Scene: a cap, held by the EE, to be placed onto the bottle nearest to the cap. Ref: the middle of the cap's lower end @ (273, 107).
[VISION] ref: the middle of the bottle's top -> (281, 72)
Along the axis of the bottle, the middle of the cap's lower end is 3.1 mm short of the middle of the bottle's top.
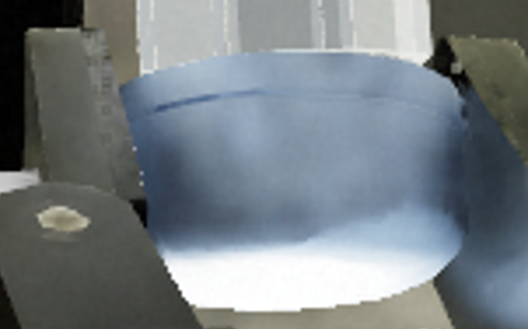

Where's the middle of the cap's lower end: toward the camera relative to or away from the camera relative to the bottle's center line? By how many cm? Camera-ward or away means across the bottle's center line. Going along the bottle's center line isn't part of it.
Can't tell exactly from this view: probably between 0.9 cm toward and 0.3 cm away. I'd look again from closer, or from another side.
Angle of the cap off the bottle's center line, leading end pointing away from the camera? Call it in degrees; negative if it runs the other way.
12
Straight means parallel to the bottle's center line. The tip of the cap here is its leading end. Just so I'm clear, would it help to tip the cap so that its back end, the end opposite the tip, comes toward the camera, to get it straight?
No
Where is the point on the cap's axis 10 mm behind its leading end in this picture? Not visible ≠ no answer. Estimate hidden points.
(278, 213)
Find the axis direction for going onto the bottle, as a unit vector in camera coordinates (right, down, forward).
[-0.04, -0.99, 0.12]
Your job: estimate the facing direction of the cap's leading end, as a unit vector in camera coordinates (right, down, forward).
[0.02, -0.95, 0.32]
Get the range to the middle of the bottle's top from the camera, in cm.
16.6 cm
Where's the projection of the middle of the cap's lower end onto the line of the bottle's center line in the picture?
(283, 106)
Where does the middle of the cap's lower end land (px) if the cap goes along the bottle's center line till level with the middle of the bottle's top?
(271, 73)
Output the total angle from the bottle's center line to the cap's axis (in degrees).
12
